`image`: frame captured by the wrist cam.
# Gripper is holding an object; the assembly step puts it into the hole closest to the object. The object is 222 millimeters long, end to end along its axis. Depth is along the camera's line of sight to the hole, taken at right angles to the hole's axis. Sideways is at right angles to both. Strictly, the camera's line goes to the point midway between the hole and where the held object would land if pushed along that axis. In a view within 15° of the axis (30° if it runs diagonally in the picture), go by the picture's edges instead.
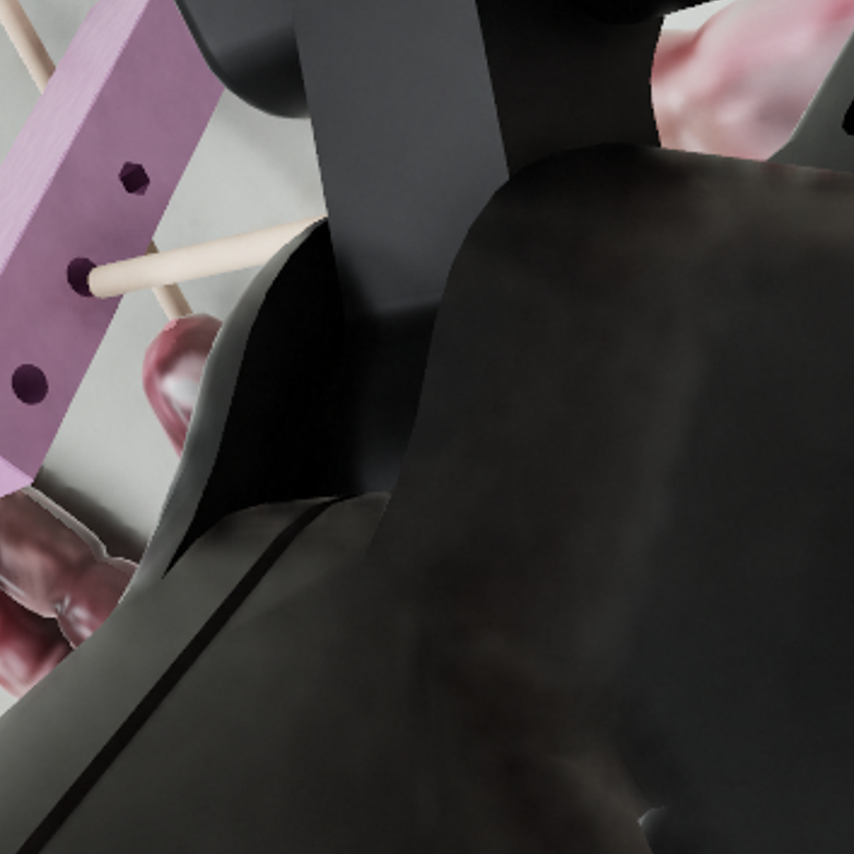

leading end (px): [98, 283]
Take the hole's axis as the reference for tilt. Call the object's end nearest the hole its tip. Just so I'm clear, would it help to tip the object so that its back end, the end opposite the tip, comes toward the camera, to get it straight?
Yes
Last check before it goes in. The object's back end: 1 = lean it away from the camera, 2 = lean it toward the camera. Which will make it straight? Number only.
2
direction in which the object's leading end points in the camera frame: [-0.65, 0.23, 0.73]
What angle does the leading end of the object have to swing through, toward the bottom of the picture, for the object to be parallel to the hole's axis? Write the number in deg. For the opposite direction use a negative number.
10
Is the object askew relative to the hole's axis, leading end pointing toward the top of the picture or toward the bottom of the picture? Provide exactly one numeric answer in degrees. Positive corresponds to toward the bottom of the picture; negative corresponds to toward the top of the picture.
-10
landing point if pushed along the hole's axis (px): [87, 289]
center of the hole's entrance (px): [84, 277]
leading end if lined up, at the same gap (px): [94, 270]
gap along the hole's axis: 2.7 mm
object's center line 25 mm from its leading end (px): [223, 251]
